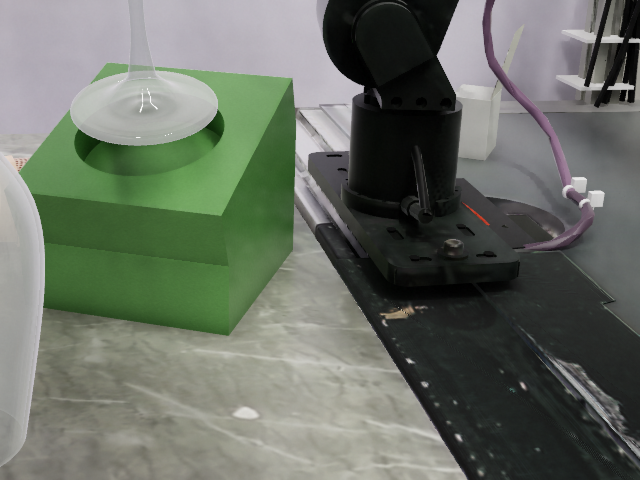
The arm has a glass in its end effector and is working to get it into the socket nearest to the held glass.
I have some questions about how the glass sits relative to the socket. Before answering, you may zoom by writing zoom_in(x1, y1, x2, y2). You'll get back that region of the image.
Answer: zoom_in(10, 0, 290, 280)
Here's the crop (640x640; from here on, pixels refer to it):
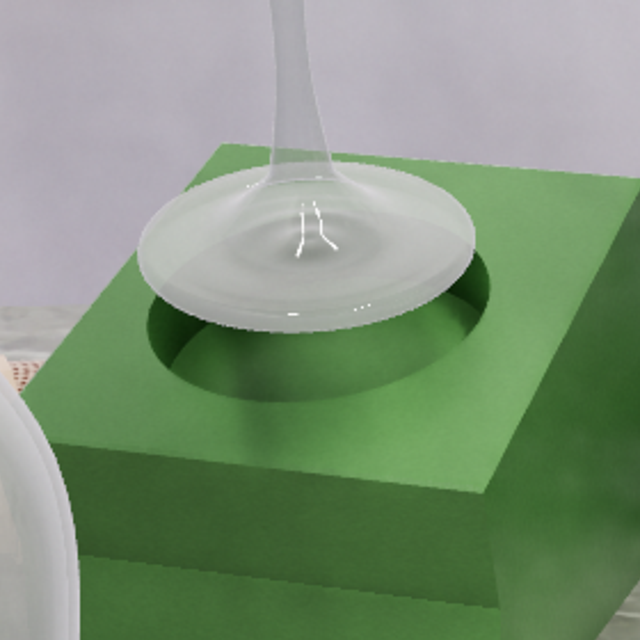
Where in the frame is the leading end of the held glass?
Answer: [309, 253]
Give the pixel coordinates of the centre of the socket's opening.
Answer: [319, 301]
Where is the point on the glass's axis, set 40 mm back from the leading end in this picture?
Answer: [293, 74]
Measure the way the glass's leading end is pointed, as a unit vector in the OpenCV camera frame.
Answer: [-0.02, 0.81, 0.58]
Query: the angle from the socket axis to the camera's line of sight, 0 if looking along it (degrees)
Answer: 58°
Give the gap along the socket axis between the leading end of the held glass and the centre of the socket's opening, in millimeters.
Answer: 12 mm
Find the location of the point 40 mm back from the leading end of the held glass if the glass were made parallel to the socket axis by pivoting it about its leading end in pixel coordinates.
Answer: [276, 81]
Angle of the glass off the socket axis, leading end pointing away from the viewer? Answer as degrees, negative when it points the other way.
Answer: -3
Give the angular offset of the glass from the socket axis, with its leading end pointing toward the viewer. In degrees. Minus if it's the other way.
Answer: 3
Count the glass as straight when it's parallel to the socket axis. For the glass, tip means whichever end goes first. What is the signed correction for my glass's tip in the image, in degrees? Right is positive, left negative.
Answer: 5°
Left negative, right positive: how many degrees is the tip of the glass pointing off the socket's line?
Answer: -5°
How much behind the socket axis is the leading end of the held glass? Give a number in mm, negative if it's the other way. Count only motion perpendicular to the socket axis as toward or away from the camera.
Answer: 1
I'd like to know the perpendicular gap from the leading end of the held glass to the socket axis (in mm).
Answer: 1 mm
